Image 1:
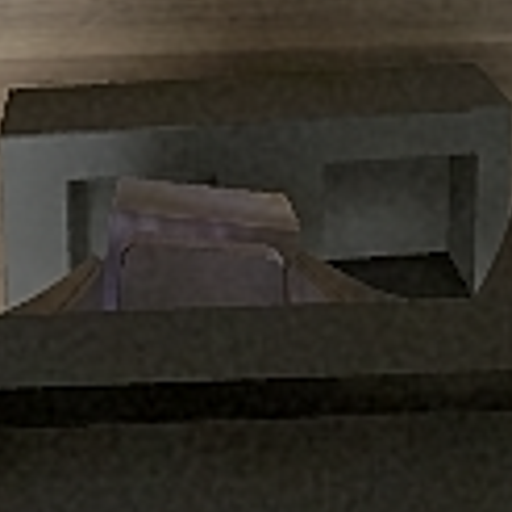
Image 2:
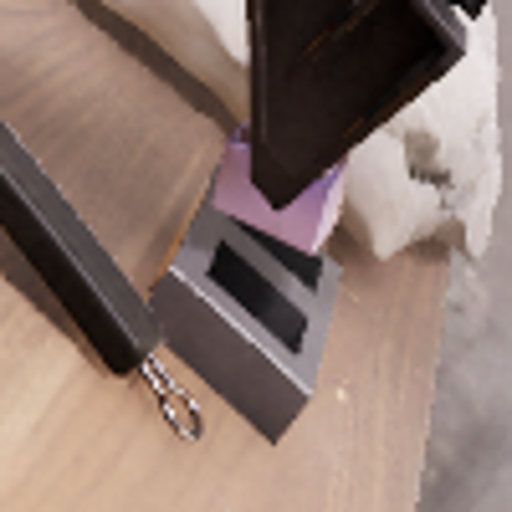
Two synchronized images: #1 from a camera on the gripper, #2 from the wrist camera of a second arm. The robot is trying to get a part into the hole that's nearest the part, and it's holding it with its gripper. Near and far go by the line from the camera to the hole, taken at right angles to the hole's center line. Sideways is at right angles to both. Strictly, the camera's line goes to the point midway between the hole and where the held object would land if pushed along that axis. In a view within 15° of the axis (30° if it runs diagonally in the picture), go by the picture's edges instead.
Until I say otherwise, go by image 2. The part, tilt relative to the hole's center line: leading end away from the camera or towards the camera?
Away
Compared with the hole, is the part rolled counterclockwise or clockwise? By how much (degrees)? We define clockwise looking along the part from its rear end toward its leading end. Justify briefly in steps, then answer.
Across its leading end, its midline runs from (225,189) to (324,238)
Matched to the hole, that would run from (224,191) to (325,235)
So it's rolled about 7° clockwise
=> Clockwise, 7°
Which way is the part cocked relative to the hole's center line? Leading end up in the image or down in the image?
Down
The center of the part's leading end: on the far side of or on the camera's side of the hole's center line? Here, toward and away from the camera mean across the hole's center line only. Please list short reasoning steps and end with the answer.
Image 2: leading end at (275,213), hole at (259,296)
Image 1: leading end at (195,279), hole at (148,249)
Let g be the gap along the axis, d the offset away from image 2's camera, and s the offset downward in image 2
s ≈ -9.4 mm
In image 2 it looks 20.9 mm out along the axis: 0.95 g + 0.32 d = 20.9
In image 1 it looks 8.2 mm across the axis (right is positive): 0.99 d - 0.12 s = 8.2
Solving: g = 19.6 mm, d = 7.1 mm
=> Far side
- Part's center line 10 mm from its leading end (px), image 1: (196,303)
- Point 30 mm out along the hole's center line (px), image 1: (156,375)
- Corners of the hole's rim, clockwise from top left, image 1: (65,179), (226,169), (229,317), (71,329)
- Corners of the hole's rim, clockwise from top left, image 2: (220,238), (309,318), (297,358), (205,274)
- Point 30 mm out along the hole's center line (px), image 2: (316,214)
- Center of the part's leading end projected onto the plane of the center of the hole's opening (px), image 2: (238,267)
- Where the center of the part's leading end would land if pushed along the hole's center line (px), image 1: (185,208)
